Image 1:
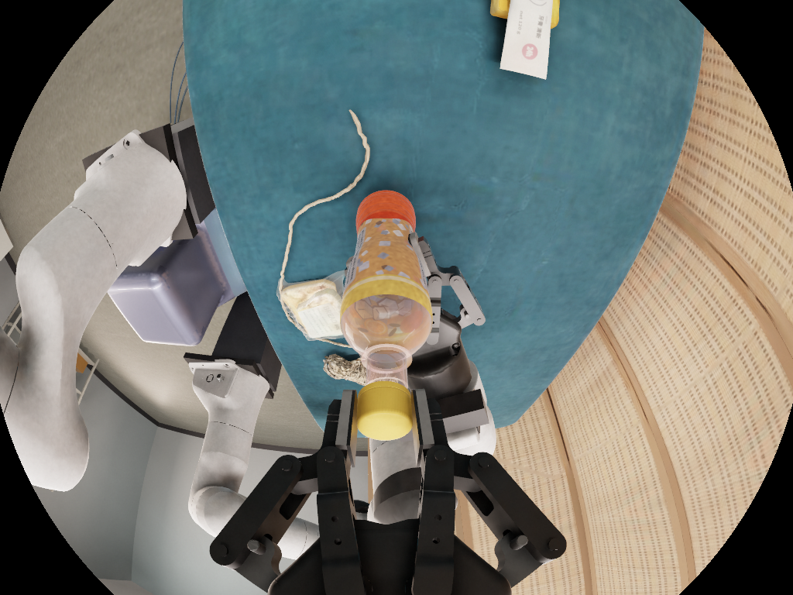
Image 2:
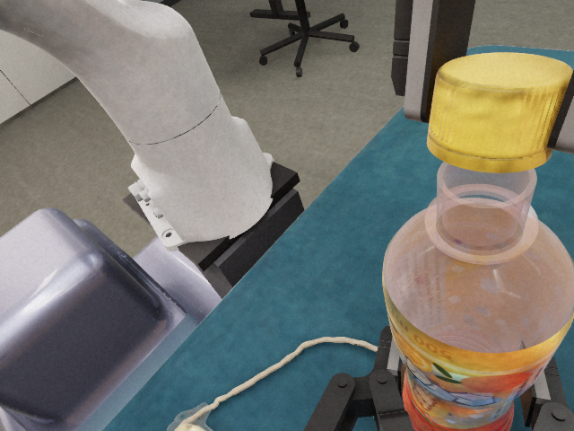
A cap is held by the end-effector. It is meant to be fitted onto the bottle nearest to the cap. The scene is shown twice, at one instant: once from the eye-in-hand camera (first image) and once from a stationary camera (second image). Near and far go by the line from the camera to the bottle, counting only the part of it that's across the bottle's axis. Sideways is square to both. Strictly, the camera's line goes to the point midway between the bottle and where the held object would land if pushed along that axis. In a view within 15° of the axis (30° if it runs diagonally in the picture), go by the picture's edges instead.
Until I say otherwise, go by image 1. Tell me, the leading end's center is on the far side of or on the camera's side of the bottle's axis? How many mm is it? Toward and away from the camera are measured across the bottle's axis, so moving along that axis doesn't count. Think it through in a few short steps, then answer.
Image 1: leading end at (384,398), bottle at (387,387)
Image 2: leading end at (486,144), bottle at (484,175)
Let g be the gap along the axis, d the offset away from image 1's camera, and s the offset to the right in image 1
s ≈ -1.7 mm
In image 1 it looks 6.5 mm out along the axis: 0.89 g + 0.46 d = 6.5
In image 2 it looks 8.4 mm out along the axis: 0.73 g - 0.65 d - 0.21 s = 8.4
Solving: g = 8.7 mm, d = -2.6 mm
Final answer: Camera's side, 2.6 mm

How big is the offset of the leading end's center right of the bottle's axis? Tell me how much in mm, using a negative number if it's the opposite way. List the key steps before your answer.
Leading end at (384,398), bottle at (387,387)
Gap along the axis ≈ 8.7 mm
Pushed straight on, it lands at (384,385)
Its miss has a component of 2.8 px left
Scale that way ≈ 1.68 px/mm
Offset = 2.8 / 1.68 = 1.7 mm
Final answer: -1.7

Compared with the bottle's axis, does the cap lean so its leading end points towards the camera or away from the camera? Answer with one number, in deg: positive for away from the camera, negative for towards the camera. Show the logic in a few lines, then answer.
Leading end at (384,398)
20 mm back along its center line: (384,427)
If it were straight, that would be at (385,431)
The difference has a component of 2.9 px towards the camera
At about 0.6 px/mm, that's 2.9 / 0.6 = 4.8 mm
Its tail end leans asin(4.8 / 20) = 14° that way, so its leading end points away from the camera
Final answer: 14
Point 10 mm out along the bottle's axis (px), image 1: (387,402)
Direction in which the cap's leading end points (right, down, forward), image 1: [-0.03, -0.50, 0.86]
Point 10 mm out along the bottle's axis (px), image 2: (488,147)
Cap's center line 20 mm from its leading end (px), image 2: (502,68)
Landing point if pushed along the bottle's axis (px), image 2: (482,167)
